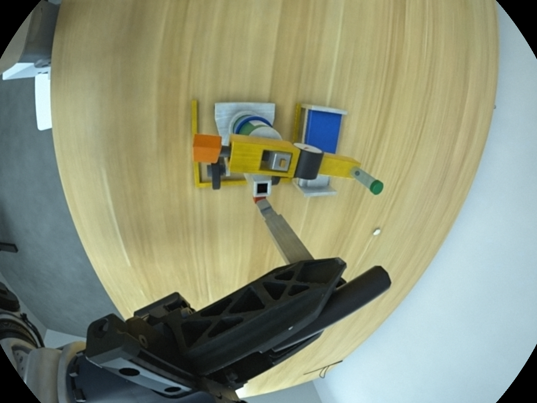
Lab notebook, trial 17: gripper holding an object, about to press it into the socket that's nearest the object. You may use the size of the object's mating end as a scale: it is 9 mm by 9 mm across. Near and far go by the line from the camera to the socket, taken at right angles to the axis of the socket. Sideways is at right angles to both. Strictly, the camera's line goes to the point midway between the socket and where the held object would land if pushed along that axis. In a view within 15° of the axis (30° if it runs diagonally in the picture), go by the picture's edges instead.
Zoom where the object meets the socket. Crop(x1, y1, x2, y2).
crop(200, 160, 300, 260)
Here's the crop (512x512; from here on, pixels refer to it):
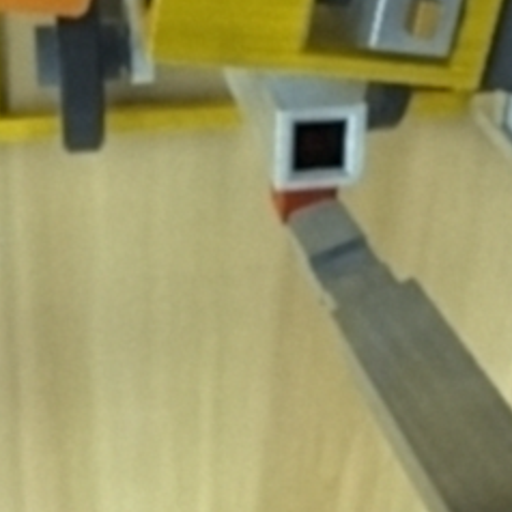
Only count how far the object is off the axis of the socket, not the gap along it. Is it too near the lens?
No
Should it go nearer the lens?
Yes
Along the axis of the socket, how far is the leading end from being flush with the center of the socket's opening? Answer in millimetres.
15.6 mm
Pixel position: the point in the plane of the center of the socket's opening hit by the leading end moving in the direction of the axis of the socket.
(290, 176)
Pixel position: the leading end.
(313, 222)
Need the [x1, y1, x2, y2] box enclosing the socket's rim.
[290, 118, 352, 177]
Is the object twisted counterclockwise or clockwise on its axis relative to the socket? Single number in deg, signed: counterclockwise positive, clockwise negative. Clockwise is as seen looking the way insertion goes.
17.3
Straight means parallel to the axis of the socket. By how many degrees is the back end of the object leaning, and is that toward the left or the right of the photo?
3.8°, toward the right.
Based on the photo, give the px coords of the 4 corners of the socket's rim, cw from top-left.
(292, 122), (352, 118), (349, 173), (290, 177)
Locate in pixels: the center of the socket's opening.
(321, 148)
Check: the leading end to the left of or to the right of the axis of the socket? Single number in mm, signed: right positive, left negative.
-6.7
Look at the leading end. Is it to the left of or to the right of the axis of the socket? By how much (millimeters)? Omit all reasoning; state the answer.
left, 6.7 mm
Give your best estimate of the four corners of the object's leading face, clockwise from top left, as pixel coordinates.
(285, 212), (328, 194), (340, 232), (297, 250)
